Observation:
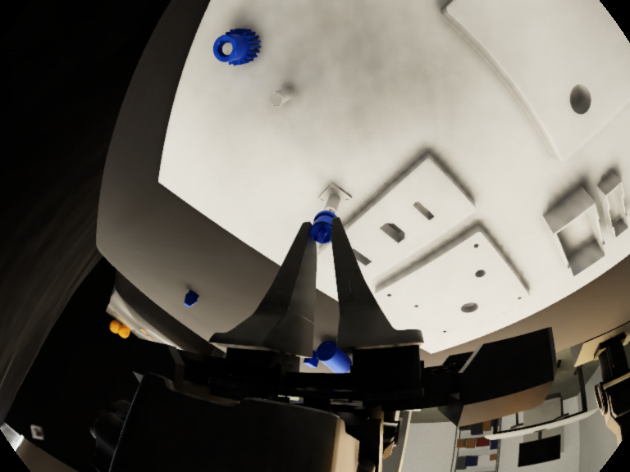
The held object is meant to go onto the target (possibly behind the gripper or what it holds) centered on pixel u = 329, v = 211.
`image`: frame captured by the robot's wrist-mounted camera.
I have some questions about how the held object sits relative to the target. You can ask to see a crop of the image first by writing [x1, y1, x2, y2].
[270, 170, 370, 270]
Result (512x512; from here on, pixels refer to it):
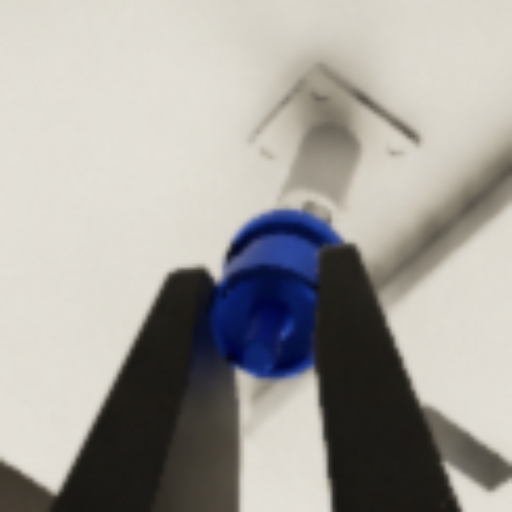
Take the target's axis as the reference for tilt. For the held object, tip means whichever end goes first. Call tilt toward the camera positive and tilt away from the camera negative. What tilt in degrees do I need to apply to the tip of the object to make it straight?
+16°
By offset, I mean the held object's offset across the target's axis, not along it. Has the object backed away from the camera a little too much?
No
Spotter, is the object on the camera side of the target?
Yes
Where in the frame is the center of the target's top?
[306, 215]
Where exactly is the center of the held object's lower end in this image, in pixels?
[289, 266]
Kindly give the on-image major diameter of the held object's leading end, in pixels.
127 px
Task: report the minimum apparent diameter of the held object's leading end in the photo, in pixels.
114 px
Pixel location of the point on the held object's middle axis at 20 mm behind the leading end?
[261, 347]
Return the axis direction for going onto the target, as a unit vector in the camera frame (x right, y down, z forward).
[0.27, -0.66, 0.70]
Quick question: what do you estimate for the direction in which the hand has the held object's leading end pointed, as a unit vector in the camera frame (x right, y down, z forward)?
[0.18, -0.46, 0.87]
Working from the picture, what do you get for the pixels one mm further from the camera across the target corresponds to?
6.2
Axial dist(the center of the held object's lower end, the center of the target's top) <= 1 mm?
No
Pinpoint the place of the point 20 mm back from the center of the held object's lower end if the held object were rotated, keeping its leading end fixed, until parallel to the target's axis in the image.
[244, 386]
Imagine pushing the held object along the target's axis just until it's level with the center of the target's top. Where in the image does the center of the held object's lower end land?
[316, 194]
